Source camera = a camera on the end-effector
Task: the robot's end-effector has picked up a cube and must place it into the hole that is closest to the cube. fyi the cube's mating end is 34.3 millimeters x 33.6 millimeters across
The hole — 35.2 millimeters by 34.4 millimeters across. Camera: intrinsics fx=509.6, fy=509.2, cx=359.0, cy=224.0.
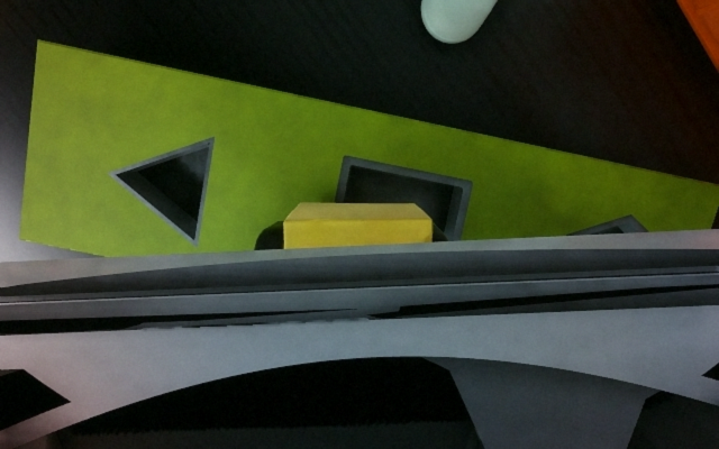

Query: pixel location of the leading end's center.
[358, 259]
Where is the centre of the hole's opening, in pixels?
[395, 232]
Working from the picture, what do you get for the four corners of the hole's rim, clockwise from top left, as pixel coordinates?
[350, 164], [466, 188], [439, 297], [327, 274]
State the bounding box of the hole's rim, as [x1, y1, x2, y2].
[327, 164, 466, 297]
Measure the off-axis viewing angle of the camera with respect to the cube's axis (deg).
13 degrees
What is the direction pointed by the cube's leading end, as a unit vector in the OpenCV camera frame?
[-0.01, -0.16, 0.99]
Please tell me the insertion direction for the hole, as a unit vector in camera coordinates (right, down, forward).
[0.00, -0.17, 0.98]
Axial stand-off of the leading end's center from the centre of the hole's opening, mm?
Hard to tell when looking along the axis: probably 0 to 8 mm. A look from the side would help.
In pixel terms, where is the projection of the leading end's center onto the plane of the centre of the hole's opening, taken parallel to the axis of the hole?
[358, 254]
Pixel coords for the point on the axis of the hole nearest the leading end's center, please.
[397, 236]
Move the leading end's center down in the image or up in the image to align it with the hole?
Up
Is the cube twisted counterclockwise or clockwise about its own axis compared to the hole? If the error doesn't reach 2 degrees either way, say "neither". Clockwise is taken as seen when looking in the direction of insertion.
Counterclockwise
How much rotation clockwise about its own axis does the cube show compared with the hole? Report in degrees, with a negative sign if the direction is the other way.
-11
